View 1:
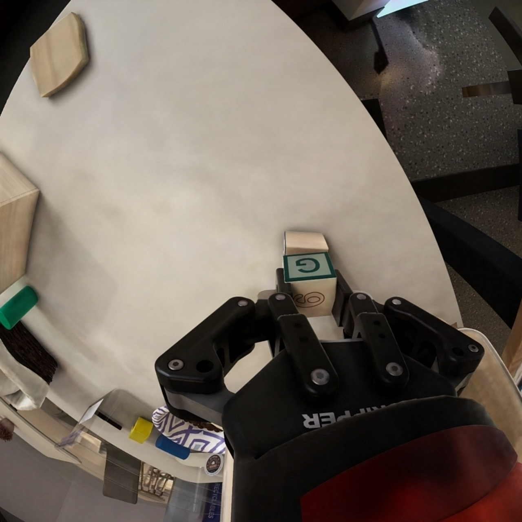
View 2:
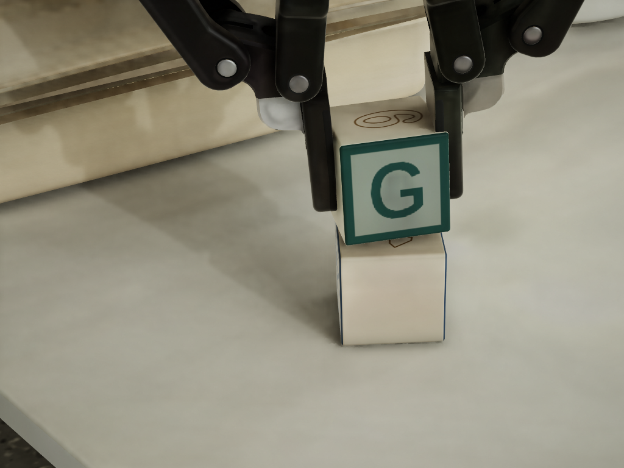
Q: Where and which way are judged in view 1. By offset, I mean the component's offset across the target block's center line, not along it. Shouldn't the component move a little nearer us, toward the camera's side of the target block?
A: Yes

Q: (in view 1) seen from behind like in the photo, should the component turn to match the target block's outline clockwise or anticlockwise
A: clockwise

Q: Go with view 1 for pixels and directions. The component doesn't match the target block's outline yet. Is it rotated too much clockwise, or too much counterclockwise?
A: It's rotated too much counterclockwise.

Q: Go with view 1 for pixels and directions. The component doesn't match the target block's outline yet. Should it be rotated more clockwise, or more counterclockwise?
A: It should be rotated more clockwise.

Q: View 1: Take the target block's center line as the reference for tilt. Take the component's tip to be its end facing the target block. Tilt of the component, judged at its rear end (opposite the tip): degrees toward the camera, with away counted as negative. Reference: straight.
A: -4.4°

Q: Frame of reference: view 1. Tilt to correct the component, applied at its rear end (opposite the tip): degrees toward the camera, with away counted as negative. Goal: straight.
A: 4.4°

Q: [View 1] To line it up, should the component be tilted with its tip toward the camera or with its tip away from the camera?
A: Tilt it 4.4° with its tip away from the camera.

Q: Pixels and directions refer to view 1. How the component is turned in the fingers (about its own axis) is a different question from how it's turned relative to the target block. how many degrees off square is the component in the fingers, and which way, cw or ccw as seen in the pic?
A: 8.6° ccw

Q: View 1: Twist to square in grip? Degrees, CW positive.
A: +8.6°
